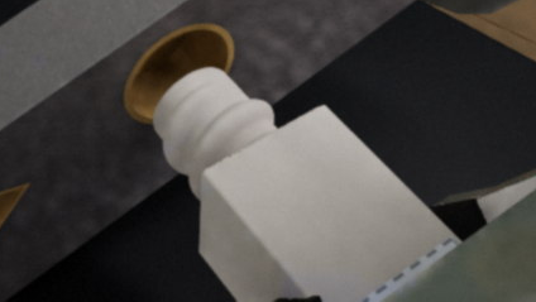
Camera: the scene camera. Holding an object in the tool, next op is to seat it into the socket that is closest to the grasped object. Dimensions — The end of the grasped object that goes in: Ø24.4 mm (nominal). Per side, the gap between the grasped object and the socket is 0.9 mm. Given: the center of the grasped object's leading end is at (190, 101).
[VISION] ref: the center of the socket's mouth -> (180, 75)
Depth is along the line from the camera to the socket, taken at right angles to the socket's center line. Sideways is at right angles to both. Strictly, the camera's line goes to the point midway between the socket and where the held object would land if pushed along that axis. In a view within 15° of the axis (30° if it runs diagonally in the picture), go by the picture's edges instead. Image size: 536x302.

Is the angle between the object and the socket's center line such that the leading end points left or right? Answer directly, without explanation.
Left
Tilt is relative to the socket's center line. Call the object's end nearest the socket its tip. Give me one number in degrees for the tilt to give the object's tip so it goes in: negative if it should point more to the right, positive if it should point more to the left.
-2°
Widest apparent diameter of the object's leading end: 90 px
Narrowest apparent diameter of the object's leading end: 48 px
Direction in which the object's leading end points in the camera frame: [-0.60, -0.65, 0.47]
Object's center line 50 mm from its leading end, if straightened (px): (329, 270)
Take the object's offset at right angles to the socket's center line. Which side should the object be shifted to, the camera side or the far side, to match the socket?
The far side, 3.0 mm.
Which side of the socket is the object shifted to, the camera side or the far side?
The camera side, 3.0 mm.
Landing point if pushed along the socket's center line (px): (168, 75)
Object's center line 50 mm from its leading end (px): (337, 268)
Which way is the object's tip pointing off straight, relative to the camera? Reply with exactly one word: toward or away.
toward
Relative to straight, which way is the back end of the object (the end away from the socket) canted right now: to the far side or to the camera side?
Far side
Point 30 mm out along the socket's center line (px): (254, 164)
